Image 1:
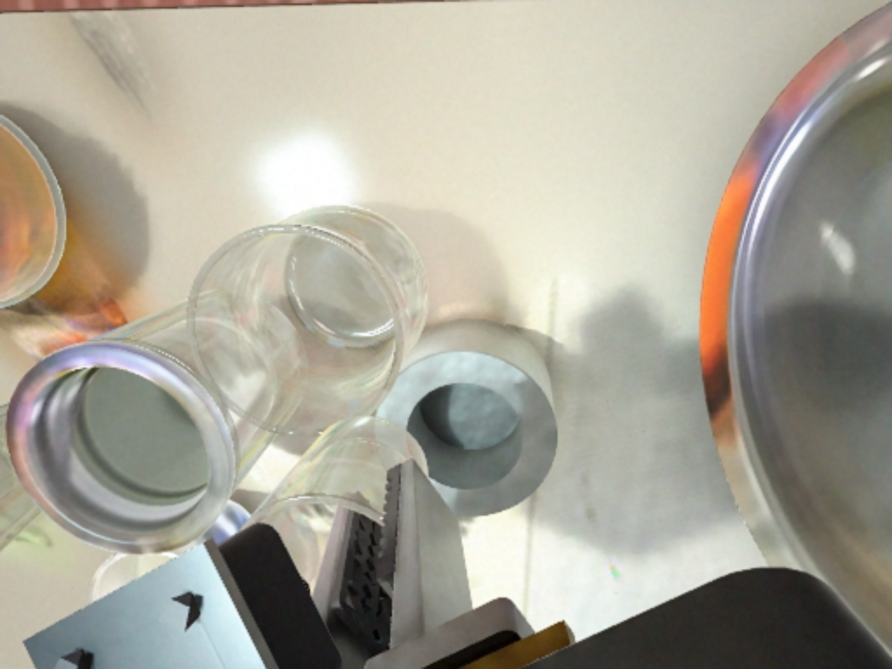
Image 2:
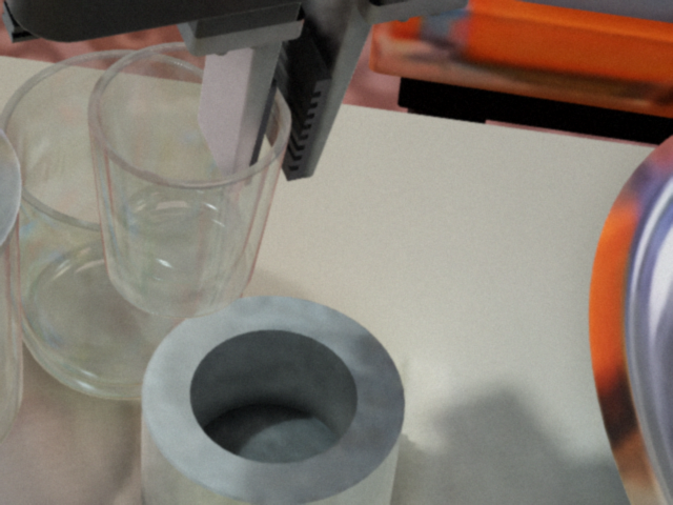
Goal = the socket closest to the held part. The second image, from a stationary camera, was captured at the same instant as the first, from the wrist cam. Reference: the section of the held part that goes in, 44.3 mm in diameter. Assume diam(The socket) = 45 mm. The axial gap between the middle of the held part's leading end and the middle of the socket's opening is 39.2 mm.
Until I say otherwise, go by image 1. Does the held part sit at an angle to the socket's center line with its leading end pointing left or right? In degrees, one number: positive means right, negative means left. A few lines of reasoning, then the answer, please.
Leading end at (369, 467)
20 mm back along its center line: (356, 501)
If it were straight, that would be at (354, 500)
The difference has a component of 2.1 px right
At about 3.39 px/mm, that's 2.1 / 3.39 = 0.6 mm
Its tail end leans asin(0.6 / 20) = 2° that way, so its leading end points left
Final answer: -2
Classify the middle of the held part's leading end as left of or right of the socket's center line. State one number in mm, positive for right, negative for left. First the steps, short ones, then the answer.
Leading end at (369, 467), socket at (464, 437)
Gap along the axis ≈ 39.2 mm
Pushed straight in, it lands at (392, 416)
Its miss has a component of 74.8 px left
Scale that way ≈ 2.6 px/mm
Offset = 74.8 / 2.6 = 28.8 mm
Final answer: -28.8
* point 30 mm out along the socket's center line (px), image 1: (457, 477)
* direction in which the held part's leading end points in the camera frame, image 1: [0.07, -0.30, 0.95]
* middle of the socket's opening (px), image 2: (273, 394)
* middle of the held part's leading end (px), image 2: (179, 263)
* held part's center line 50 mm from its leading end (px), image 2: (189, 128)
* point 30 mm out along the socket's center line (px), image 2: (279, 324)
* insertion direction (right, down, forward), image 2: [-0.07, 0.66, 0.75]
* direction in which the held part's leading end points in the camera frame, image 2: [-0.10, 0.65, 0.75]
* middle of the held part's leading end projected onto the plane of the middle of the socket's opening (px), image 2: (176, 358)
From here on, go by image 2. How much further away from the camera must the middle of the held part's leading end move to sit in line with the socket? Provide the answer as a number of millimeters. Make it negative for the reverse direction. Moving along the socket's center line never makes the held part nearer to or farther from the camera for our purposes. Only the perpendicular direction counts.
-10.6
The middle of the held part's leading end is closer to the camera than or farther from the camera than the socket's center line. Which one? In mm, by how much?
farther, 10.6 mm
